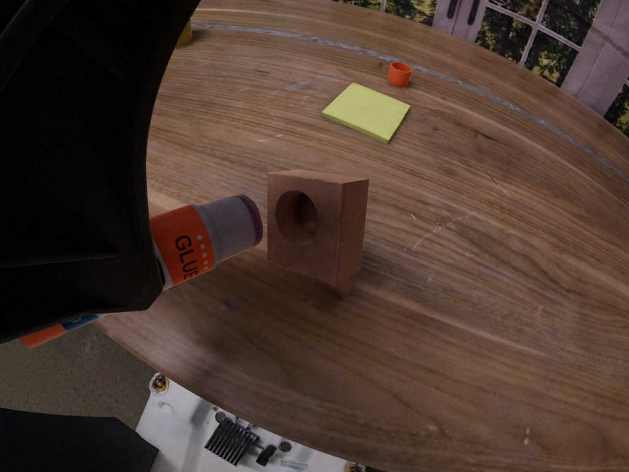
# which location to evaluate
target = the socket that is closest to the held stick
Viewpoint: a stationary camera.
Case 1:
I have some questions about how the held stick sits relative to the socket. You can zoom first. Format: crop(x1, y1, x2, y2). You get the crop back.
crop(80, 70, 370, 360)
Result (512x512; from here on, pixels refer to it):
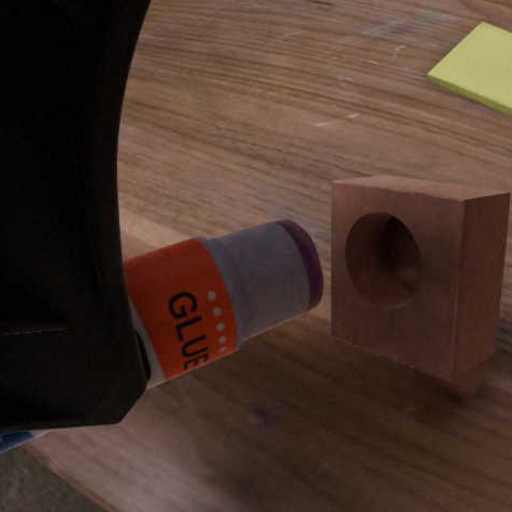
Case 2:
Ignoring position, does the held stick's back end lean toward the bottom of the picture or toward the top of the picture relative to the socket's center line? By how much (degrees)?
4 deg down
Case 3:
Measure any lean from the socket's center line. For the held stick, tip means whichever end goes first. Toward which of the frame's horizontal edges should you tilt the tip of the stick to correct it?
Toward the bottom edge
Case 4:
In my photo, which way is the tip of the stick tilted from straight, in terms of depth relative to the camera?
Toward the camera
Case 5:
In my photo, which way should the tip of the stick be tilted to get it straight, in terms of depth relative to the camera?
Away from the camera
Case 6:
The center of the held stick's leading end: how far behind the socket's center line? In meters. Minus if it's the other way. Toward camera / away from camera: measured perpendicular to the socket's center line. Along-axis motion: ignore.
0.0037
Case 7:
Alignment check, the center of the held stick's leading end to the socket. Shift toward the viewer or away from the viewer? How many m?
0.0037 m toward
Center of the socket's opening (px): (381, 261)
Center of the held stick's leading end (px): (301, 261)
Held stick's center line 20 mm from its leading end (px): (230, 287)
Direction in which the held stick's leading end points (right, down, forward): [0.73, -0.32, 0.61]
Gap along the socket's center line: 0.0244 m
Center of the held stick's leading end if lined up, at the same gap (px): (316, 279)
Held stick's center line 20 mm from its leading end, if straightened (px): (236, 279)
